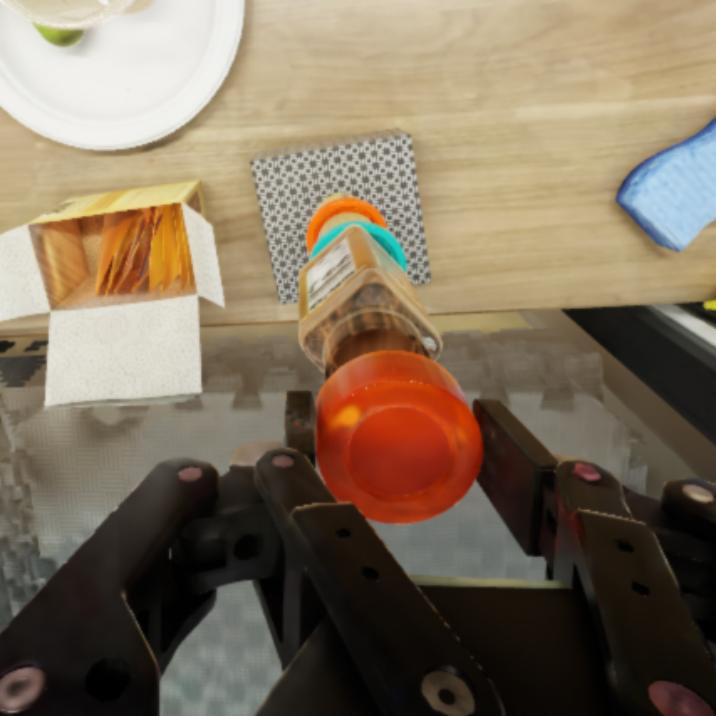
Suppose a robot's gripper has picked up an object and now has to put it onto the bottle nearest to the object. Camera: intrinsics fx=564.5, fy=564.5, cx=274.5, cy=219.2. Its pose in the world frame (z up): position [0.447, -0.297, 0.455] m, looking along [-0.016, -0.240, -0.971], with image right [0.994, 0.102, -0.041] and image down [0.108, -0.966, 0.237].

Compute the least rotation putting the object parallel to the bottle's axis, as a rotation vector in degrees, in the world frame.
[0, -1, 0]
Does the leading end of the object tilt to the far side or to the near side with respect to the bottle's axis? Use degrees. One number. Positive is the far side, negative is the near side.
0
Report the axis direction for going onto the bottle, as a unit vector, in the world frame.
[0.00, 0.00, -1.00]
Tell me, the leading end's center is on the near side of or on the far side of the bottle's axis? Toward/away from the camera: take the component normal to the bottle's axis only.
Near side
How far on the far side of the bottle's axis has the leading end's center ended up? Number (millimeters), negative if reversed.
-4.6
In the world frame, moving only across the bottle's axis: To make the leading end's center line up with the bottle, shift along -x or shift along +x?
+x
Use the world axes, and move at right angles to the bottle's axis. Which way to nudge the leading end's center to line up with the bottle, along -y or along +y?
-y
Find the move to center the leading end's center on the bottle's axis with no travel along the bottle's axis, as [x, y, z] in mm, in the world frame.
[2.1, -4.1, 0.0]
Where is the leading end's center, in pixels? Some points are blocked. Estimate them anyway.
[389, 421]
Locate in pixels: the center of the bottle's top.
[378, 374]
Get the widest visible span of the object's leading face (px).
155
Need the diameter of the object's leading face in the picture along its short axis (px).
137
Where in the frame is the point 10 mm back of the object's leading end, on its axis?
[396, 442]
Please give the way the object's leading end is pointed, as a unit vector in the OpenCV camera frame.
[0.02, -0.23, 0.97]
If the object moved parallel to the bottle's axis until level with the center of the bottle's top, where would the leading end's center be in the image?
[374, 363]
